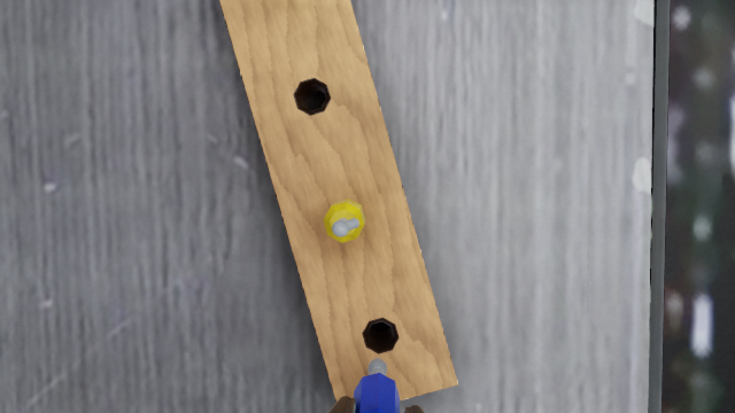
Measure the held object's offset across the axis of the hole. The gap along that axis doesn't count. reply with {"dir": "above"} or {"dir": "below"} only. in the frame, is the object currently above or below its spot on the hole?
{"dir": "below"}

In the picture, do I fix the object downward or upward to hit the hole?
Fix it upward in the picture.

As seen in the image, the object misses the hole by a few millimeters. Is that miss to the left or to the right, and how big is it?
To the left, 0.7 mm

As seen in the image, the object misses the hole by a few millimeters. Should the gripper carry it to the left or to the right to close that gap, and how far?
To the right, 0.7 mm

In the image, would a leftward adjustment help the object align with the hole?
No

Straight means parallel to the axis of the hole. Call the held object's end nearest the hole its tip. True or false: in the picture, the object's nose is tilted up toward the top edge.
True

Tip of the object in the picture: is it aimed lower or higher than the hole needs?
higher

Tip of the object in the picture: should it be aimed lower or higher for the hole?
lower
